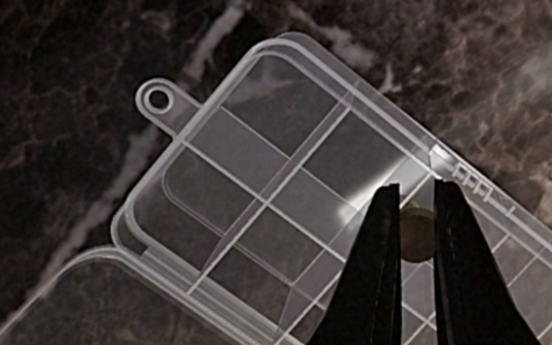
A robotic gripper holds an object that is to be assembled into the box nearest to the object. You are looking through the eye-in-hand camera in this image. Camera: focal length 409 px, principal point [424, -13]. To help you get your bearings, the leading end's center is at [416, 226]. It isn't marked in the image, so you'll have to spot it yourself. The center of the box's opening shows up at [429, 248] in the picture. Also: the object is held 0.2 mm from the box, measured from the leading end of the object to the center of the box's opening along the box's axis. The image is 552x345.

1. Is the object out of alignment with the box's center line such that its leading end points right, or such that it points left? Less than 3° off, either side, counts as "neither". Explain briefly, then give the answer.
Leading end at [416, 226]
10 mm back along its center line: [416, 258]
If it were straight, that would be at [416, 258]
The difference has a component of 0.1 px left
At about 4.63 px/mm, that's 0.1 / 4.63 = 0.0 mm
Its back end leans asin(0.0 / 10) = 0° that way
=> neither
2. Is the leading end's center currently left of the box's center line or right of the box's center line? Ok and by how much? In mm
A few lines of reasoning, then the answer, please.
Leading end at [416, 226], box at [429, 248]
Gap along the axis ≈ 0.2 mm
Pushed straight in, it lands at [416, 225]
Its miss has a component of 11.9 px left
Scale that way ≈ 4.14 px/mm
Offset = 11.9 / 4.14 = 2.9 mm
=> Left, 2.9 mm
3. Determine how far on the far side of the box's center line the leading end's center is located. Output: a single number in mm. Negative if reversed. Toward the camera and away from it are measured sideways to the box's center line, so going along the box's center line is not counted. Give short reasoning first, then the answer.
Leading end at [416, 226], box at [429, 248]
Gap along the axis ≈ 0.2 mm
Pushed straight in, it lands at [416, 225]
Its miss has a component of 23.5 px toward the camera
Scale that way ≈ 3.8 px/mm
Offset = 23.5 / 3.8 = 6.2 mm
=> -6.2
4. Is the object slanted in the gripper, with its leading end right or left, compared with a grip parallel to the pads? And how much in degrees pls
0°
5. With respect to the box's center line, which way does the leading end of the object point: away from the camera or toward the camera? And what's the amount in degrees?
Away, 1°
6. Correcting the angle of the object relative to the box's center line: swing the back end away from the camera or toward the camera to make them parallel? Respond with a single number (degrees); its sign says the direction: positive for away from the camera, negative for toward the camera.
+1
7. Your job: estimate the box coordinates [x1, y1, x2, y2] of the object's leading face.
[391, 203, 440, 249]
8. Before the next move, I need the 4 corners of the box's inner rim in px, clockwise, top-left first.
[431, 174], [507, 233], [426, 319], [350, 263]
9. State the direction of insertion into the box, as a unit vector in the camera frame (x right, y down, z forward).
[-0.03, -0.12, 0.99]
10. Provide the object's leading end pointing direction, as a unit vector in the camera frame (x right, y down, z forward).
[-0.03, -0.11, 0.99]
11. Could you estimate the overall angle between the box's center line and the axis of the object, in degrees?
1°
